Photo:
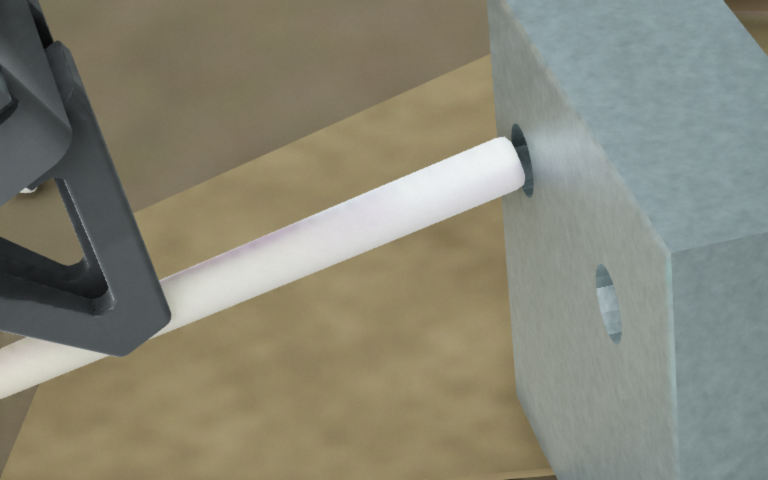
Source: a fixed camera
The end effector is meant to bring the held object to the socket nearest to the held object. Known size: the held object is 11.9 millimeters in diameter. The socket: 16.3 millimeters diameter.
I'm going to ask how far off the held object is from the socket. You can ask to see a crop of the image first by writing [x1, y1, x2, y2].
[310, 40, 590, 320]
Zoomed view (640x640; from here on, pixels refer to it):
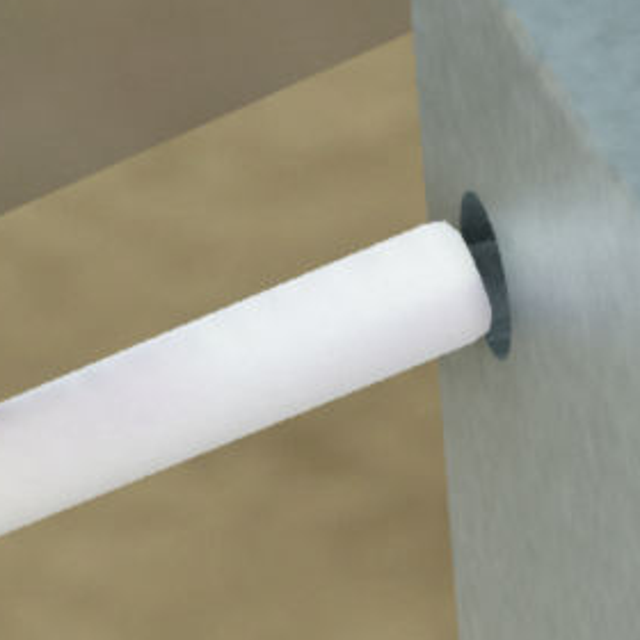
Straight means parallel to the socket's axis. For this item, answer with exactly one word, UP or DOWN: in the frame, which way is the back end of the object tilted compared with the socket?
DOWN
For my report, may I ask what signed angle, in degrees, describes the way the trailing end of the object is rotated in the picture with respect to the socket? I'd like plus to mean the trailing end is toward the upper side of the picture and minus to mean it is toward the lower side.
-11°
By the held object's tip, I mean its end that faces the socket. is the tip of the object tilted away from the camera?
no
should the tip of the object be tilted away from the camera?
yes
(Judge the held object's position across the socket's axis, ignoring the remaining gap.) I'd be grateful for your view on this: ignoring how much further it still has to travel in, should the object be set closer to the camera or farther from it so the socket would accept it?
farther
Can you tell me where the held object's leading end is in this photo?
(474, 272)
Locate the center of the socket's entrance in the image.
(485, 275)
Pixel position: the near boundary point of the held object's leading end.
(480, 272)
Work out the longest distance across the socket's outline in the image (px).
173
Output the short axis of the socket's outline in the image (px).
37
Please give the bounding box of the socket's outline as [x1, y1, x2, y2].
[460, 191, 511, 359]
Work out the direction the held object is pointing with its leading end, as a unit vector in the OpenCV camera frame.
[0.92, -0.38, 0.03]
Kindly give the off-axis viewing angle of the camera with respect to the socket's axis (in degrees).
78
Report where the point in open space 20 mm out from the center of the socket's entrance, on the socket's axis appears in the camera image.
(279, 317)
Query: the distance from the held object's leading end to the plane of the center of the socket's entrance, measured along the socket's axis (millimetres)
1.4
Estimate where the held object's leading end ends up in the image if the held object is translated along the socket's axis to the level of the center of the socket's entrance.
(488, 269)
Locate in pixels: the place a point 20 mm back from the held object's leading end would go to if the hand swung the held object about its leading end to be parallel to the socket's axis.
(268, 315)
